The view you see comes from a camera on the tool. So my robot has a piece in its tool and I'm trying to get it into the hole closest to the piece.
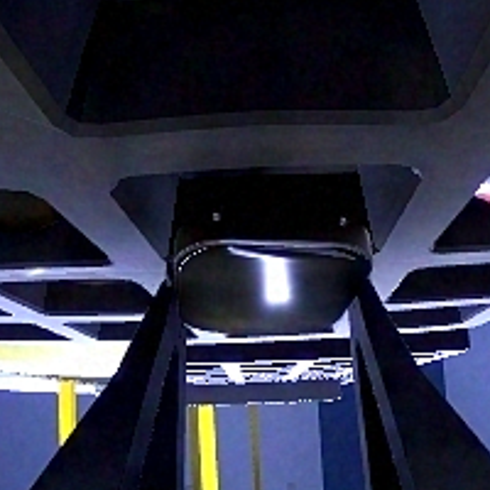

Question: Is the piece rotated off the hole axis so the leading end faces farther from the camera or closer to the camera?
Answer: Farther

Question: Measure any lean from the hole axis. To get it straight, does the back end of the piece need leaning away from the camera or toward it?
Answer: Away from the camera

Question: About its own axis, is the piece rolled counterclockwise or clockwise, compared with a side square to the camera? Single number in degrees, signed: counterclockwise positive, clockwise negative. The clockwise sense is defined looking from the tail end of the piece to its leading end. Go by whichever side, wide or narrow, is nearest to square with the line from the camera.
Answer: -8

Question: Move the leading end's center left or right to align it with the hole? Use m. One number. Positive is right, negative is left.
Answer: 0.0009

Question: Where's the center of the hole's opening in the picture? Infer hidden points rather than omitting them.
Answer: (268, 225)

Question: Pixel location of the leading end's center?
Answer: (265, 253)

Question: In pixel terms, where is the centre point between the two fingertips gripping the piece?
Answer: (264, 287)

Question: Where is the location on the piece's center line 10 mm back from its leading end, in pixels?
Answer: (267, 292)

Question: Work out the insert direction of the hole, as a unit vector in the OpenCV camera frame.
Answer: [-0.06, -0.96, 0.29]

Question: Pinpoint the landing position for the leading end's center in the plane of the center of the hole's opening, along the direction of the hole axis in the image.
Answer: (264, 226)

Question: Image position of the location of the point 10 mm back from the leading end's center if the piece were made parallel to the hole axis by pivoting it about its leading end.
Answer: (267, 295)
